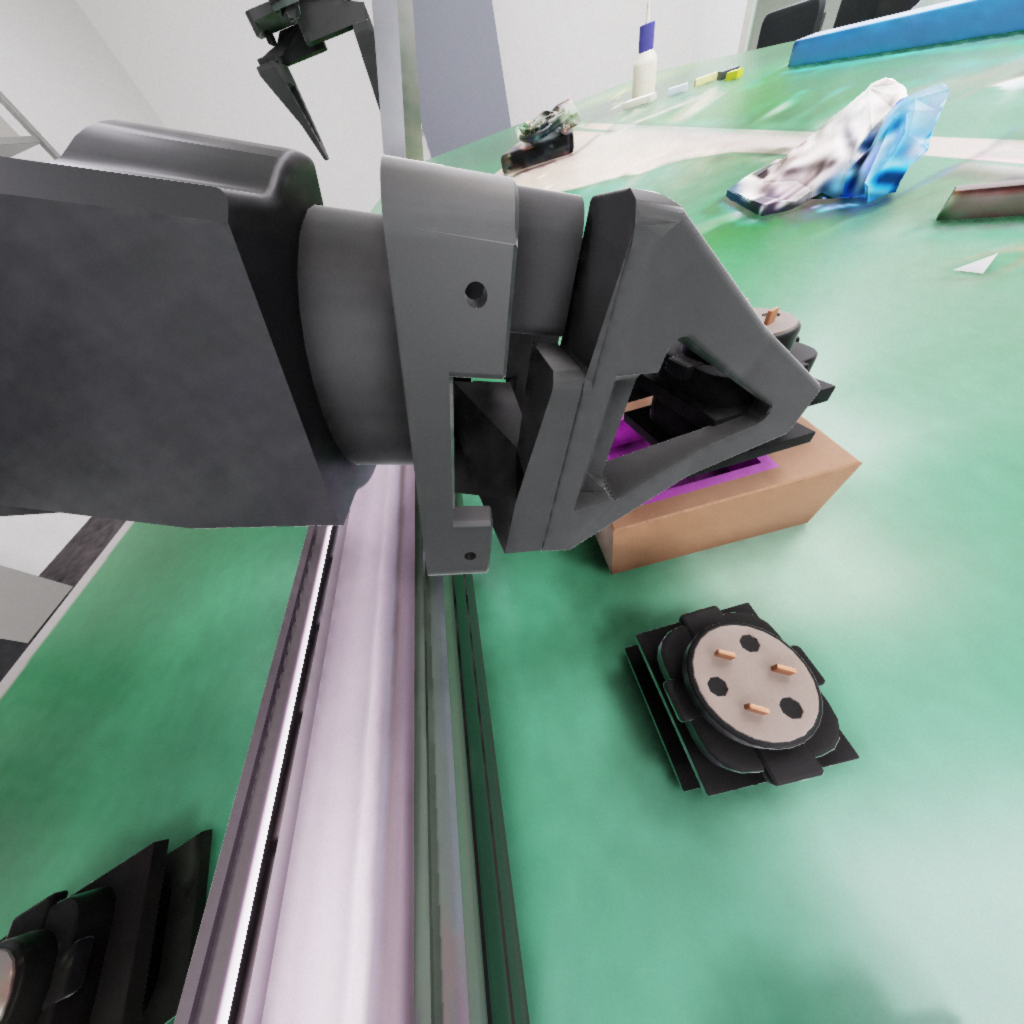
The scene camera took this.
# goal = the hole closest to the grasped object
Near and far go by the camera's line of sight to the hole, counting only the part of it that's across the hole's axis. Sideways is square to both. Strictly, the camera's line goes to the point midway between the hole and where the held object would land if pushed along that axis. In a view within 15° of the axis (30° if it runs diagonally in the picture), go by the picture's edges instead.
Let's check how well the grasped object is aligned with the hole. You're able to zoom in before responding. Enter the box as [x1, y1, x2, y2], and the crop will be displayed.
[480, 220, 910, 650]
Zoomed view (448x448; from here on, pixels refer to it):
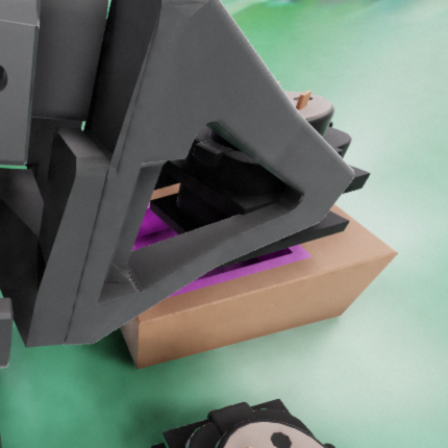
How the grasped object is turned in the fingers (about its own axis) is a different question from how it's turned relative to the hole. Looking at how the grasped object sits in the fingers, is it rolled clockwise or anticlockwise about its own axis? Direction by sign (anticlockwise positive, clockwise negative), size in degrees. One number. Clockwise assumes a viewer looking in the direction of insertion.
6
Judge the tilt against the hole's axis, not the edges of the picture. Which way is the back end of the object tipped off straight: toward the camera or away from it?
The back end is tipped away from the camera.
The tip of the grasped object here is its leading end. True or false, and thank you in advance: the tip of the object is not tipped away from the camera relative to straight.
True
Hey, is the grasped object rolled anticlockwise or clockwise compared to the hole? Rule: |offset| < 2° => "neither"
Anticlockwise
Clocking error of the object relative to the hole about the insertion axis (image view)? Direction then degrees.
CCW 6 deg
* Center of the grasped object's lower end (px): [235, 219]
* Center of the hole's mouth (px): [195, 233]
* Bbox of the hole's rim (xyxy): [119, 184, 293, 290]
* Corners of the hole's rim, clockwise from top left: [119, 217], [225, 184], [293, 252], [160, 290]
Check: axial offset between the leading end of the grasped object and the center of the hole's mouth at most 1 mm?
No
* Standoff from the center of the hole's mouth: 9.4 mm
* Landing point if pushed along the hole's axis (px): [229, 238]
